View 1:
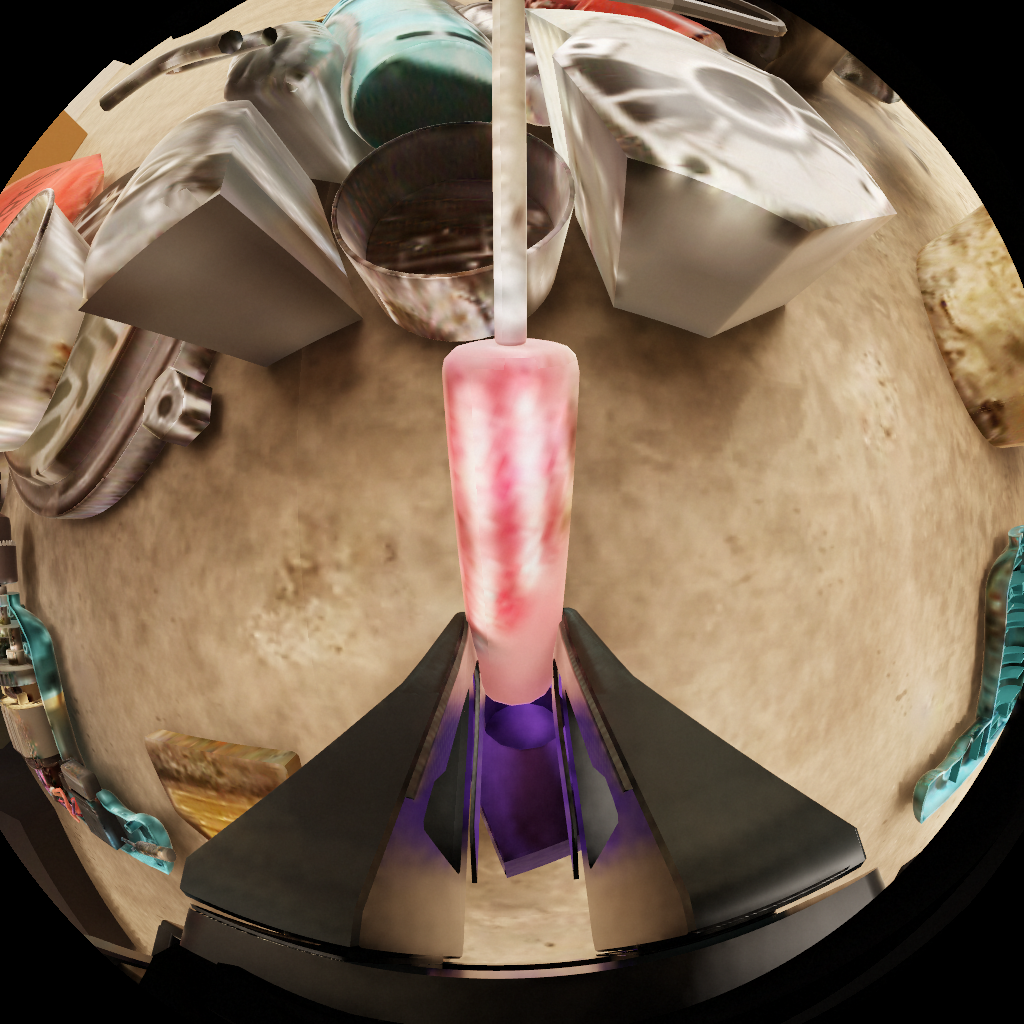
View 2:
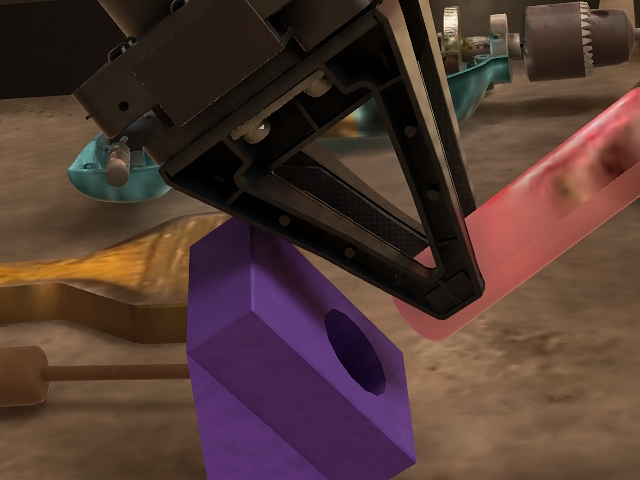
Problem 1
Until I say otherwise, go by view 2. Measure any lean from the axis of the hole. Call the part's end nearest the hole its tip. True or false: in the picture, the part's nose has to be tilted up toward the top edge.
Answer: True

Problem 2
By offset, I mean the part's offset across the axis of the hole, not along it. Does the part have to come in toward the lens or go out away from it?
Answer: in

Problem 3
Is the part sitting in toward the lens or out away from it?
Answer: out

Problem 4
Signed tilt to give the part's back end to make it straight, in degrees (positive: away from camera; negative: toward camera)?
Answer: +2°

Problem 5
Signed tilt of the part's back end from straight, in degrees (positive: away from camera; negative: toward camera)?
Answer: -2°

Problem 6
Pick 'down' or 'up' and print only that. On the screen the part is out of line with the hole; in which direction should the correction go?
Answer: down

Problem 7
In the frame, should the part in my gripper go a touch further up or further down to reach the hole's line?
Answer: down
